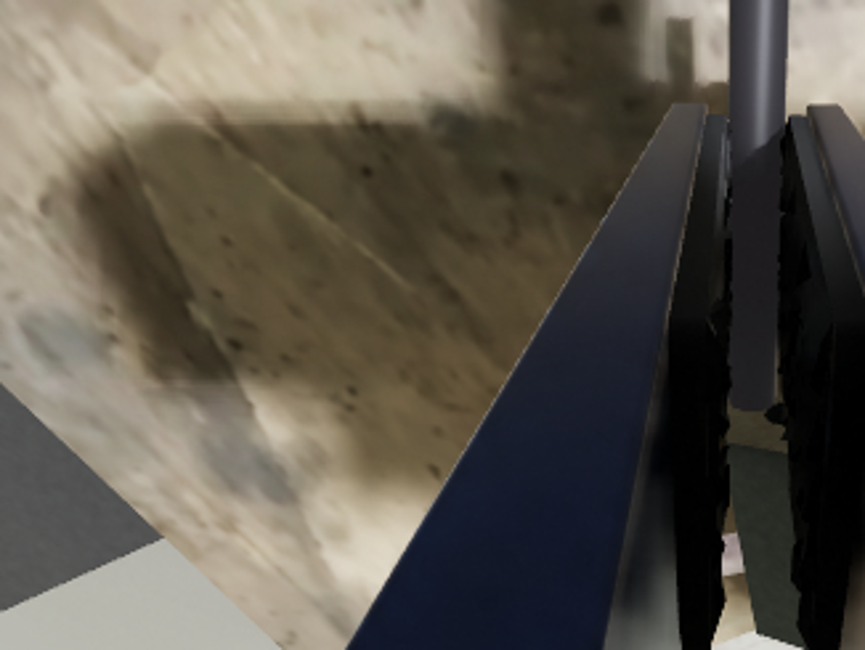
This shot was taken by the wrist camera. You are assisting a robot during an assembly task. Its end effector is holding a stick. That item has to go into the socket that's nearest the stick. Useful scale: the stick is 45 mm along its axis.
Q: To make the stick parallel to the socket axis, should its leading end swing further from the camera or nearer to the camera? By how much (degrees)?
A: 1° nearer
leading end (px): (751, 400)
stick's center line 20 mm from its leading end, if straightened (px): (727, 246)
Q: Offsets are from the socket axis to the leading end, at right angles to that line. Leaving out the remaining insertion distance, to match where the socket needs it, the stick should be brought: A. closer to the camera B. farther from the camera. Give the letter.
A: B
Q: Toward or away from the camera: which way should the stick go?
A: Away from the camera
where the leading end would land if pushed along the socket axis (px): (759, 444)
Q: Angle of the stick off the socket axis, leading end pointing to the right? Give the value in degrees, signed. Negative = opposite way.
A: -9
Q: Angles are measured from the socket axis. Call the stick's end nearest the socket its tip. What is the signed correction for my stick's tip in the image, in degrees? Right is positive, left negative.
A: 9°
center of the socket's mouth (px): (787, 412)
